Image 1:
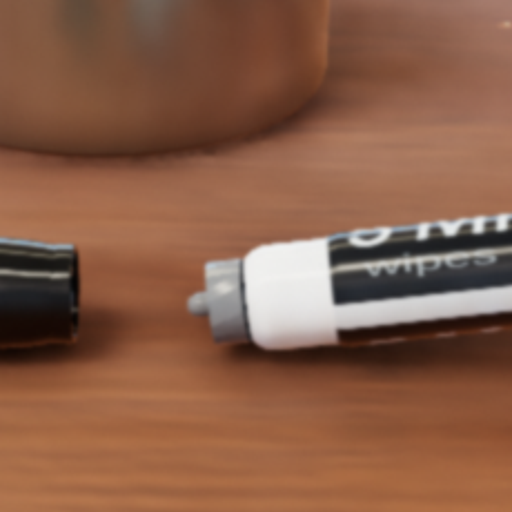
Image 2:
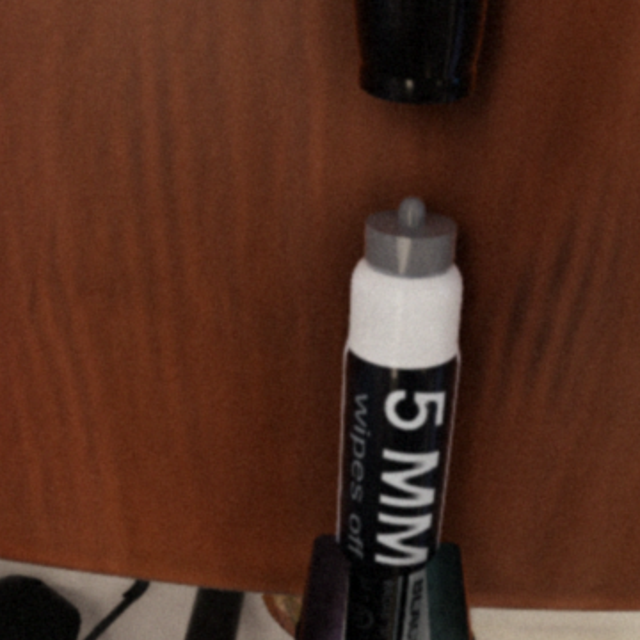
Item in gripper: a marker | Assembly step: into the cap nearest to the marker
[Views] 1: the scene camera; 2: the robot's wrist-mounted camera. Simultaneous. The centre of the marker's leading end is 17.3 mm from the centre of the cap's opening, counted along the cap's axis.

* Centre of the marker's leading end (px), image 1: (187, 306)
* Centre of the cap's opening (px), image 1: (75, 293)
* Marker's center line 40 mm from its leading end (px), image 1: (443, 278)
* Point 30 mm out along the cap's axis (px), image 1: (269, 296)
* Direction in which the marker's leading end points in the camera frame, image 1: [-0.99, 0.11, 0.08]
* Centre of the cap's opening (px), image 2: (416, 85)
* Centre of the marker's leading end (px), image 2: (413, 197)
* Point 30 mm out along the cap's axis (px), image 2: (408, 281)
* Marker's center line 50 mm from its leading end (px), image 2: (392, 490)
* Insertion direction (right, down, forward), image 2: [-0.01, -0.85, -0.52]
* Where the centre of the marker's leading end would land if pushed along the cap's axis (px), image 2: (417, 80)
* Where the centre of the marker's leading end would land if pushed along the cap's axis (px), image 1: (75, 304)
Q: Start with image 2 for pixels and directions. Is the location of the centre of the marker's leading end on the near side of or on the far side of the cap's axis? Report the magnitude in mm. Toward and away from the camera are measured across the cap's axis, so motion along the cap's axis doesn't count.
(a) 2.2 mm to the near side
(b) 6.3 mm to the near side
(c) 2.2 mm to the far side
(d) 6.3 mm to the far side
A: c
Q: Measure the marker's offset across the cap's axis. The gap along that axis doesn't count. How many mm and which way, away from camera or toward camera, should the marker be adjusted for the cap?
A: 2.2 mm toward the camera.
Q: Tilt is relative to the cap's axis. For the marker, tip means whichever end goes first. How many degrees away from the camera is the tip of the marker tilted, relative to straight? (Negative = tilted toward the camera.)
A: 9.2°
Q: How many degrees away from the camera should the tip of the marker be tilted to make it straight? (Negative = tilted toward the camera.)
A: -9.2°
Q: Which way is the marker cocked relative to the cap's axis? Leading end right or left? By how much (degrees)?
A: Right, 0.9°
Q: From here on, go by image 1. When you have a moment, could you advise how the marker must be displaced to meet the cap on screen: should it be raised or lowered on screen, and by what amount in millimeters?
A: Raised, 1.7 mm
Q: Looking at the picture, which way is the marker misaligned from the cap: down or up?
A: Down
